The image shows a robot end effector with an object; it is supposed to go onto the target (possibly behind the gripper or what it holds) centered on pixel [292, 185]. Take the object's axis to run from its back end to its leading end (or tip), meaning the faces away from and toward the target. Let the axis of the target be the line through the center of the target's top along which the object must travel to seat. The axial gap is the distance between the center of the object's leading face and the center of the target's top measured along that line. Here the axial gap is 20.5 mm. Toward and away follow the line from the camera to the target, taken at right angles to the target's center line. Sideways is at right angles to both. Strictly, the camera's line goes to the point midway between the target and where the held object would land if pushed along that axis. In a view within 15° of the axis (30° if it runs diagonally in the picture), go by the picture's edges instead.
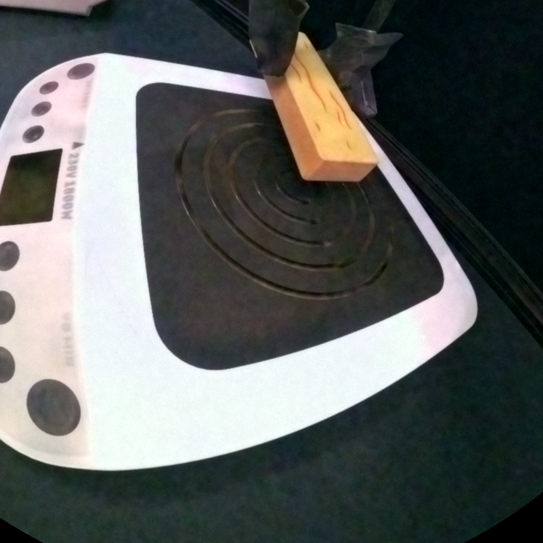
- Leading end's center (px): [297, 101]
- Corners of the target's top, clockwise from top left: [98, 51], [341, 95], [489, 311], [95, 475]
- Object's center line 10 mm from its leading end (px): [310, 82]
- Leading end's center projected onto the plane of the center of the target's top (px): [276, 140]
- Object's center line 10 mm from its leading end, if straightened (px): [308, 80]
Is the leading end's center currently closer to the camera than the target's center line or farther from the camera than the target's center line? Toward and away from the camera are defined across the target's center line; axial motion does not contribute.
Farther
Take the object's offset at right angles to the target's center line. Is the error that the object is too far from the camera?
Yes
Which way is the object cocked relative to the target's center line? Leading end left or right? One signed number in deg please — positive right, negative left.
-5
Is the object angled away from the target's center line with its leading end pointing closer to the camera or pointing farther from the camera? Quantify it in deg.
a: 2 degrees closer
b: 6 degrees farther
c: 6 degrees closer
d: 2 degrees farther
b
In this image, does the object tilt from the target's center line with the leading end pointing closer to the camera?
No
